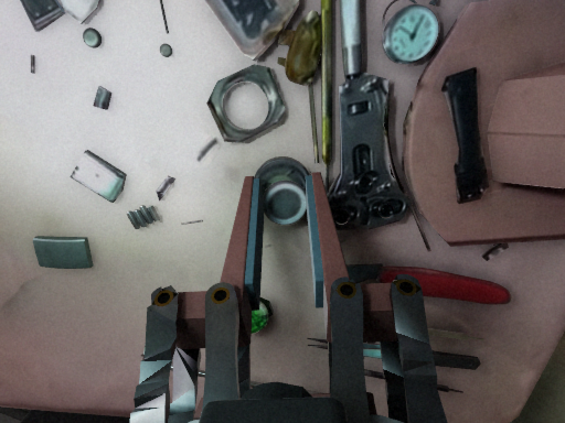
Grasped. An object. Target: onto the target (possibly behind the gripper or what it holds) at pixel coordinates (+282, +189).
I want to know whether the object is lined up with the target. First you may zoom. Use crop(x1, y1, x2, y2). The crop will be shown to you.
crop(210, 120, 340, 250)
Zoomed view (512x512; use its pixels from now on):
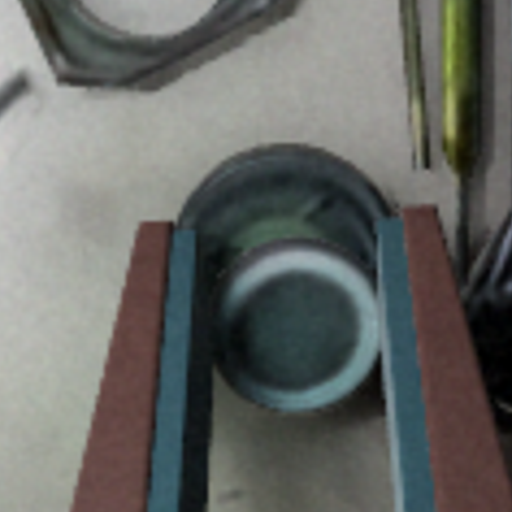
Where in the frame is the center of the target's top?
[284, 274]
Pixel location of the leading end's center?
[297, 324]
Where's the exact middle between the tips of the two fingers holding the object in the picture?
[292, 292]
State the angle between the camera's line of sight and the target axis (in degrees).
17 degrees
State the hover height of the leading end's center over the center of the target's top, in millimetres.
6.7 mm
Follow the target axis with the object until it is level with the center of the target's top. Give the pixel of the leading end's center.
[297, 308]
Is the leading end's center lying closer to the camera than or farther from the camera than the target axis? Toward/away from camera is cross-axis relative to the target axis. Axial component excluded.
Farther
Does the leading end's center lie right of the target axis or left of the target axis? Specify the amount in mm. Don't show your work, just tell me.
Right, 1.9 mm
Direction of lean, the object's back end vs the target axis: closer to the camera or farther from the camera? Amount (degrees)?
Closer, 4 degrees
